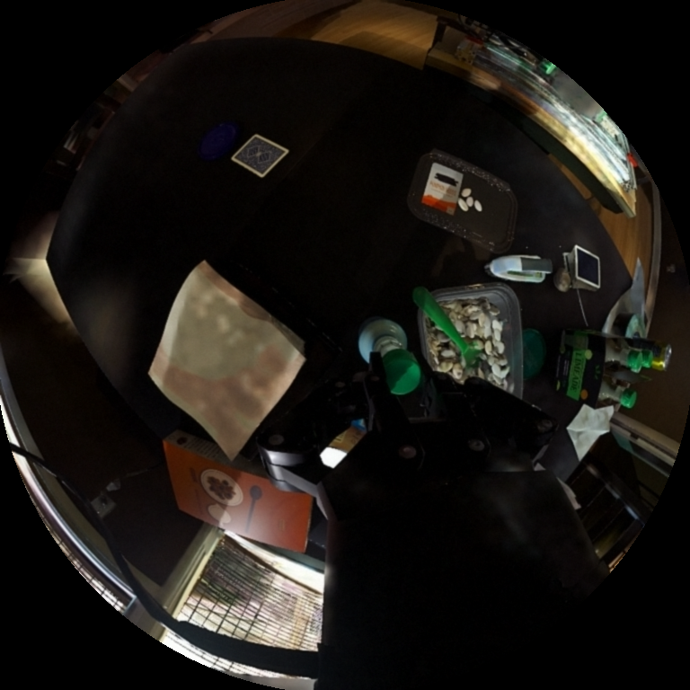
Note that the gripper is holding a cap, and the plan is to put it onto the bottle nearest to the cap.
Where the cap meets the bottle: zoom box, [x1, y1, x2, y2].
[350, 310, 450, 410]
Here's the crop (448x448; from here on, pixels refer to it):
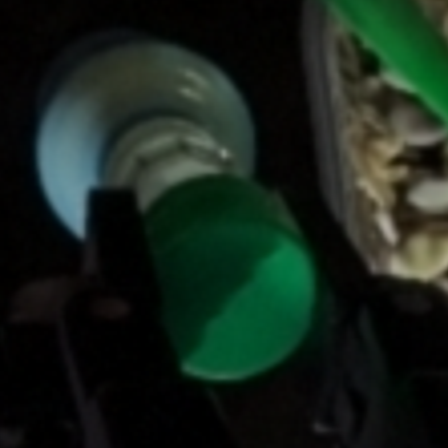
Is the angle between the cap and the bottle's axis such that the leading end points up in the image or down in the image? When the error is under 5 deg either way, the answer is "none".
Up
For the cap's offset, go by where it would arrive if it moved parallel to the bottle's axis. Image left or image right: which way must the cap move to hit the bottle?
Image left
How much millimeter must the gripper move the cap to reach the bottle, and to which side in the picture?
2.5 mm to the left
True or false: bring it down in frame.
False
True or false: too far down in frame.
True
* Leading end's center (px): (211, 251)
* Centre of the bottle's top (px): (189, 215)
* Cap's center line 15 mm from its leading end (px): (229, 291)
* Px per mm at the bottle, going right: 6.3
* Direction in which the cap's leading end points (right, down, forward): [0.03, -0.30, 0.95]
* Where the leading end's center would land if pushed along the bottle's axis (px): (204, 240)
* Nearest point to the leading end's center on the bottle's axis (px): (196, 224)
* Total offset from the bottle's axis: 4.8 mm
